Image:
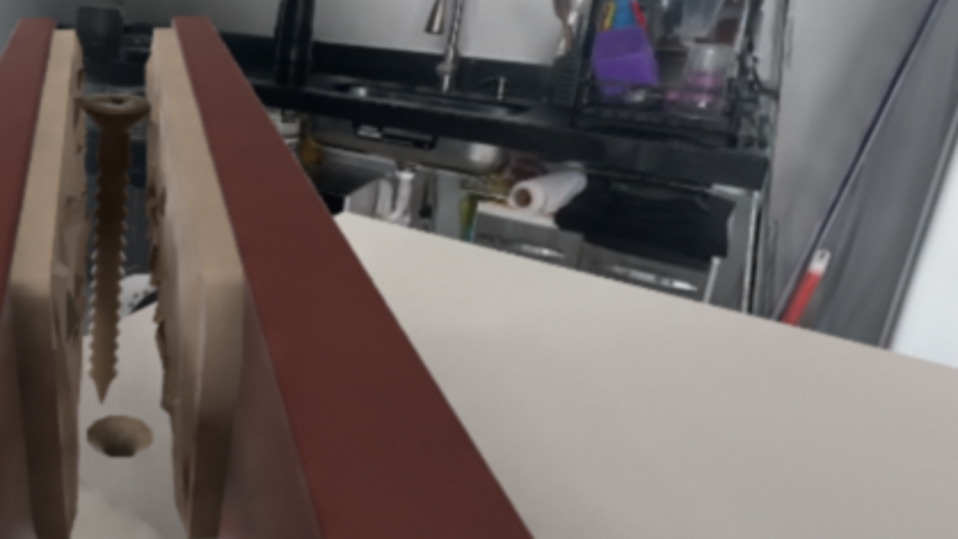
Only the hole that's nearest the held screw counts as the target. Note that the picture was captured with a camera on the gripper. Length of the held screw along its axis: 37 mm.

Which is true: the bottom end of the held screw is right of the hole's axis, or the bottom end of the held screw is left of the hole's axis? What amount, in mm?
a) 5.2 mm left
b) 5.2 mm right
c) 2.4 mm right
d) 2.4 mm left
d

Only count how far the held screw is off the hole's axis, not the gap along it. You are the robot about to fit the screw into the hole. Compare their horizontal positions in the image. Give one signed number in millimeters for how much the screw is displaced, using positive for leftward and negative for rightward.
+2.4 mm

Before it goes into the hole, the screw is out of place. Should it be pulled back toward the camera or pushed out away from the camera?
Pulled back

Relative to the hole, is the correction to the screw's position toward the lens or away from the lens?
Toward the lens

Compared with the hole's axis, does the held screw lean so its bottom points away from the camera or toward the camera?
Away

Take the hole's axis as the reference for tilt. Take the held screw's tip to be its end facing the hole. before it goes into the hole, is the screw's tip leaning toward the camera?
no

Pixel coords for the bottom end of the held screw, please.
(101, 405)

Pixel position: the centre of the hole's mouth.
(119, 435)

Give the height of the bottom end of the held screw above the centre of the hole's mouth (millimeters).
2.6 mm

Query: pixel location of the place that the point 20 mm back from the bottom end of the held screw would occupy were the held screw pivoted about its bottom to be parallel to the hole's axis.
(108, 244)
